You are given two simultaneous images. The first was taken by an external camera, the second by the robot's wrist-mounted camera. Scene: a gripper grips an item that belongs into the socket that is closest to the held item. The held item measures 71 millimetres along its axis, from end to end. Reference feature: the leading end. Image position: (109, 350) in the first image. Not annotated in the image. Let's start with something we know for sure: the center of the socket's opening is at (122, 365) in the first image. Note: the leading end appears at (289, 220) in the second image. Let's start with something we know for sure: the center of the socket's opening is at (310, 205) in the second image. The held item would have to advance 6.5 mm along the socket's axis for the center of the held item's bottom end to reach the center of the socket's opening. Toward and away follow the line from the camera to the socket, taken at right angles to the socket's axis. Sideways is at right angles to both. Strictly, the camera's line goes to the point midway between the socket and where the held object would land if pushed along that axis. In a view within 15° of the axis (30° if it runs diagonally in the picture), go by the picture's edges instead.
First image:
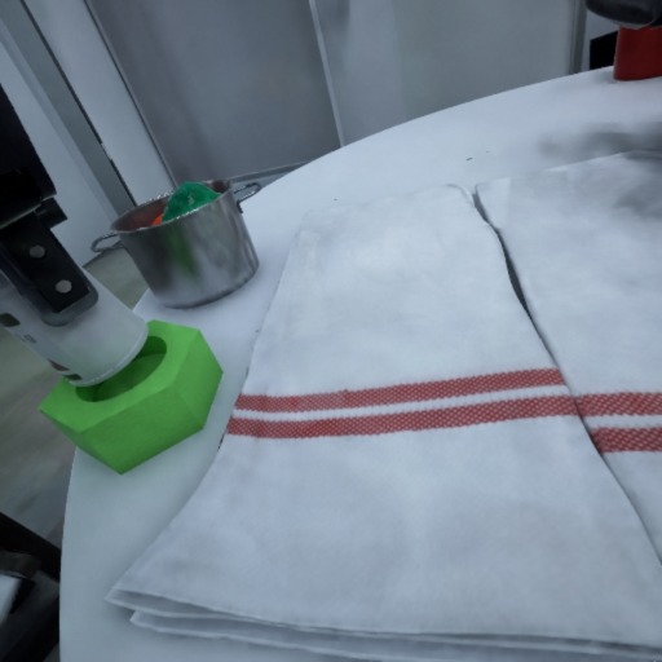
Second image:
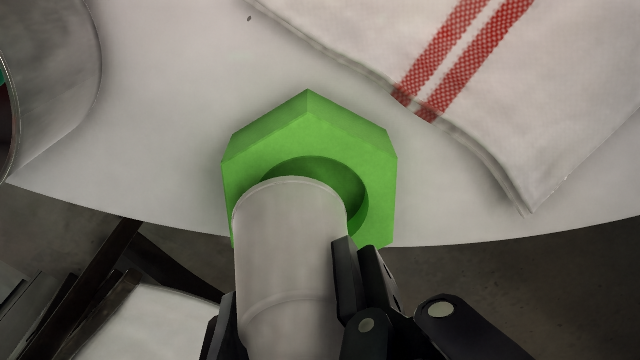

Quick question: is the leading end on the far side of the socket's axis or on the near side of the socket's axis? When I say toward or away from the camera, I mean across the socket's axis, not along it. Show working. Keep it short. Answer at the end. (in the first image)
The first image: leading end at (109, 350), socket at (122, 365)
The second image: leading end at (289, 220), socket at (310, 205)
Let g be the gap along the axis, d the offset away from the first image's camera, and s the offset to the right in the first image
s ≈ -0.4 mm
In the first image it looks 9.9 mm out along the axis: 0.89 g + 0.45 d = 9.9
In the second image it looks -8.6 mm across the axis (right is positive): -0.96 d - 0.27 s = -8.6
Solving: g = 6.5 mm, d = 9.1 mm
Answer: far side
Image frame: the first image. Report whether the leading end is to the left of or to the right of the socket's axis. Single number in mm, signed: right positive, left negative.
-0.4
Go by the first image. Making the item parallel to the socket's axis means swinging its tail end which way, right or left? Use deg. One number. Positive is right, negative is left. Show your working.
Leading end at (109, 350)
20 mm back along its center line: (79, 322)
If it were straight, that would be at (84, 318)
The difference has a component of 6.8 px left
At about 2.41 px/mm, that's 6.8 / 2.41 = 2.8 mm
Its tail end leans asin(2.8 / 20) = 8° that way, so its leading end points right
Answer: +8
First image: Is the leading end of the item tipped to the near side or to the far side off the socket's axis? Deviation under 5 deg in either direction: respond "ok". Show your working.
Leading end at (109, 350)
20 mm back along its center line: (79, 322)
If it were straight, that would be at (84, 318)
The difference has a component of 0.7 px to the near side
At about 0.76 px/mm, that's 0.7 / 0.76 = 0.9 mm
Its tail end leans asin(0.9 / 20) = 3° that way, so its leading end points to the far side
Answer: ok
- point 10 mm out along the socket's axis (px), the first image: (110, 350)
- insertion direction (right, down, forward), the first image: [0.24, 0.78, 0.58]
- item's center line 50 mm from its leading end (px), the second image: (296, 320)
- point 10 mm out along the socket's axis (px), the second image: (310, 218)
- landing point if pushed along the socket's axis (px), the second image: (290, 211)
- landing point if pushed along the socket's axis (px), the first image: (116, 359)
